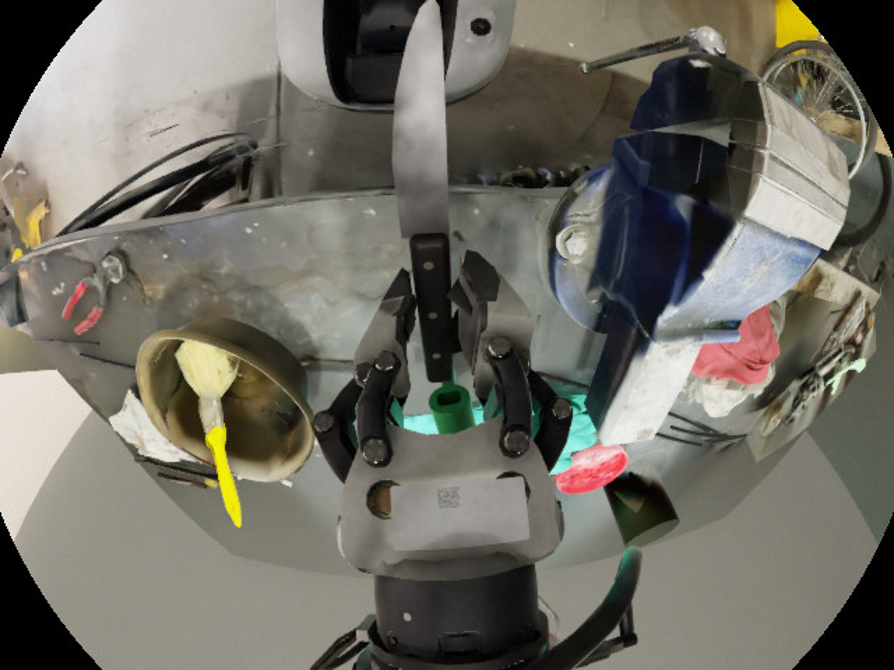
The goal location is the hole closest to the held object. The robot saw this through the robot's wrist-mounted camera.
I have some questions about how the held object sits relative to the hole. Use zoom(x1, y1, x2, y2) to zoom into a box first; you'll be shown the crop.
zoom(320, 280, 510, 470)
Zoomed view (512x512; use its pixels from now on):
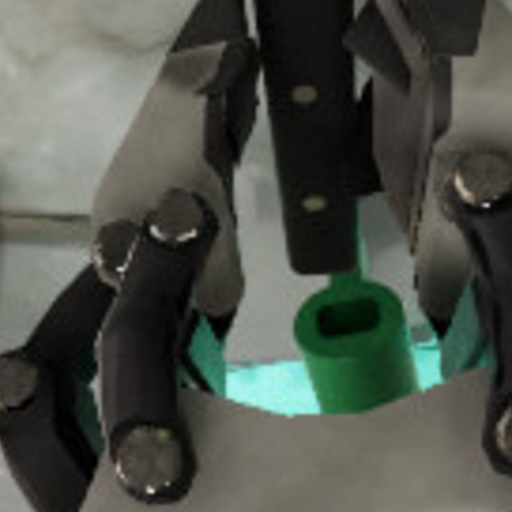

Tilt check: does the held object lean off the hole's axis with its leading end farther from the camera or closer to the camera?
farther

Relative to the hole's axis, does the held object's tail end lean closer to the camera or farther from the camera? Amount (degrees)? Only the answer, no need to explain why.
closer, 17°

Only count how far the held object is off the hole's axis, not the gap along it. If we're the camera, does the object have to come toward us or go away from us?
away from us

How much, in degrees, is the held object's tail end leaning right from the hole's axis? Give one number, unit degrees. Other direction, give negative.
6
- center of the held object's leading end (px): (324, 260)
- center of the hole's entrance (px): (347, 317)
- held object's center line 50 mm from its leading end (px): (312, 115)
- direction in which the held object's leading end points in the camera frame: [0.03, 0.66, 0.75]
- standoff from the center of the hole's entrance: 28.2 mm
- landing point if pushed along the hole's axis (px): (347, 340)
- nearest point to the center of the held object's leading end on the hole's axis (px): (325, 237)
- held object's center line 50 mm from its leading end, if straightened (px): (274, 79)
